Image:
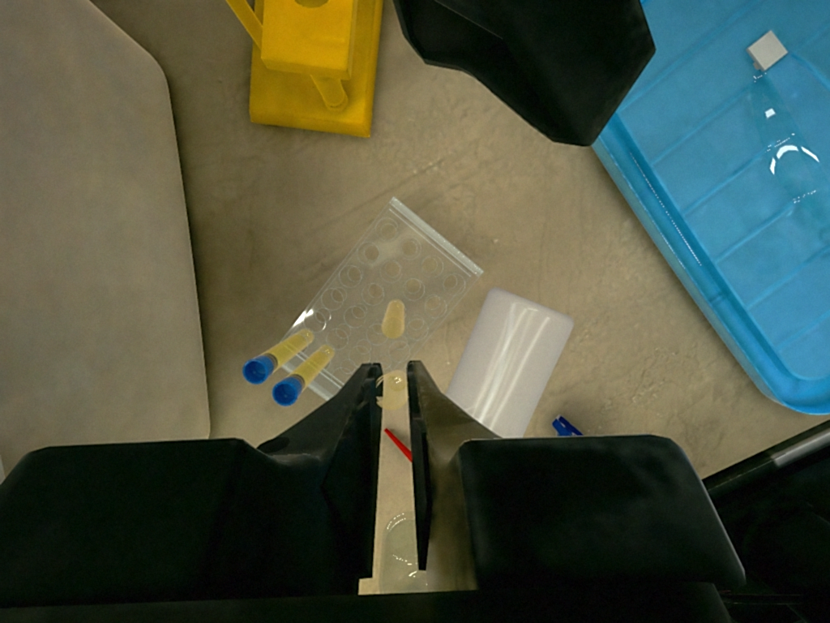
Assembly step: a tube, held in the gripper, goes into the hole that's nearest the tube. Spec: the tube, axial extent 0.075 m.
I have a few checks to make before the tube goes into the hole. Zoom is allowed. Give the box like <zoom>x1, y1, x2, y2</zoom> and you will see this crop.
<zoom>340, 330, 460, 450</zoom>
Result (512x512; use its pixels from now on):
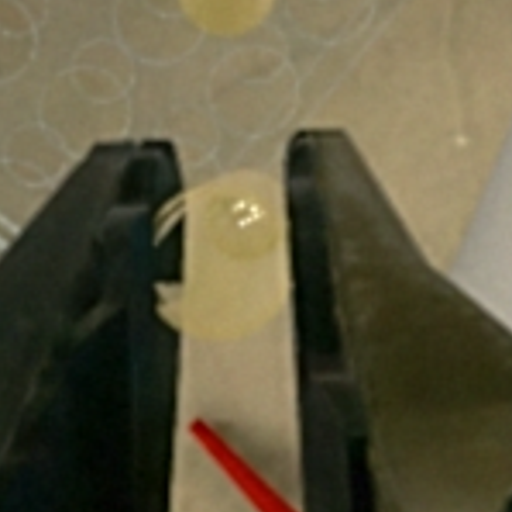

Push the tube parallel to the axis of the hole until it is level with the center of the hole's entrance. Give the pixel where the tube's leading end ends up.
(253, 108)

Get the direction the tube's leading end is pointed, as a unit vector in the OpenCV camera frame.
[-0.01, 0.13, 0.99]

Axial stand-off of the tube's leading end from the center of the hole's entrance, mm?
Can't tell exactly from nearly end-on: roughly 46 to 73 mm. A side view would help.

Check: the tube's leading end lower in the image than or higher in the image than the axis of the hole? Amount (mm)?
Lower, 2.5 mm

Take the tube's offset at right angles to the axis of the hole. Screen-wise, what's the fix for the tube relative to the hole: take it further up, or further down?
Take it further up on the screen.

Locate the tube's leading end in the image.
(247, 216)

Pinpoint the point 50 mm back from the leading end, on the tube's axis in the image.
(231, 241)

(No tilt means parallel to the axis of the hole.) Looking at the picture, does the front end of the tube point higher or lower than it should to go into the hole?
lower

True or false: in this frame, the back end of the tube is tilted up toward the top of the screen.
True

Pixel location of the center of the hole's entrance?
(252, 92)
